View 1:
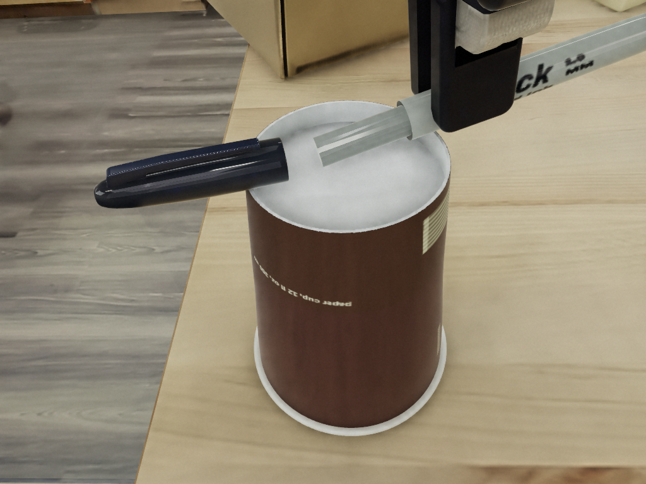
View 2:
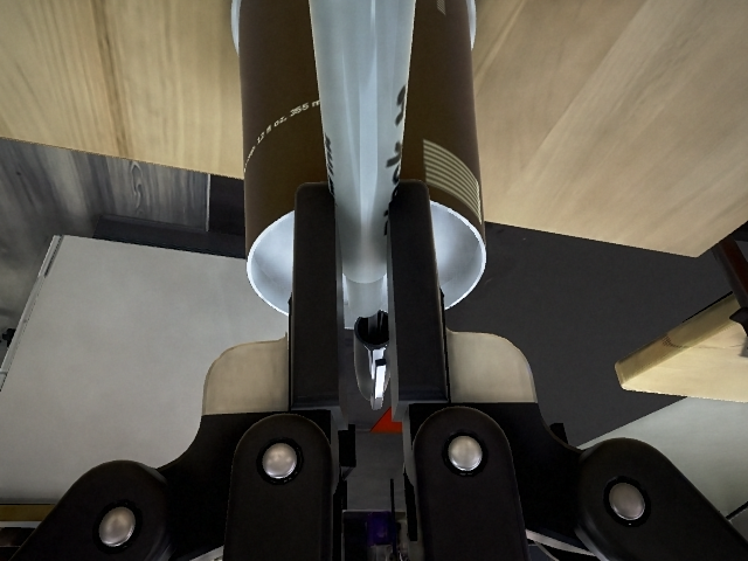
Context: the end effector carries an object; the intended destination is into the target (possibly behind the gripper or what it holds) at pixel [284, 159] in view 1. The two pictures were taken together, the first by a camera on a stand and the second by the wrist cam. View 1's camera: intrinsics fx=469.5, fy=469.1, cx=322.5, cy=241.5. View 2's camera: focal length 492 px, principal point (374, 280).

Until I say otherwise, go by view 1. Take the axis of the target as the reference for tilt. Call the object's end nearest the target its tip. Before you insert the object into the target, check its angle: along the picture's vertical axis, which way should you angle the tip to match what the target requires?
Up
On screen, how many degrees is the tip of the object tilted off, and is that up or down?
9°, down
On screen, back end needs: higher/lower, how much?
Lower, 9°
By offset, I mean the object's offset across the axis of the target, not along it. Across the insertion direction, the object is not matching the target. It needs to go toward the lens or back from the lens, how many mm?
Toward the lens, 4.1 mm.
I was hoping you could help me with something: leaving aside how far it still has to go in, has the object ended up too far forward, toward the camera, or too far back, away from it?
back
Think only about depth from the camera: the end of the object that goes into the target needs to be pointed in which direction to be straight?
Toward the camera
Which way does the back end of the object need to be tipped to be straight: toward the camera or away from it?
The back end needs to be tipped away from the camera.
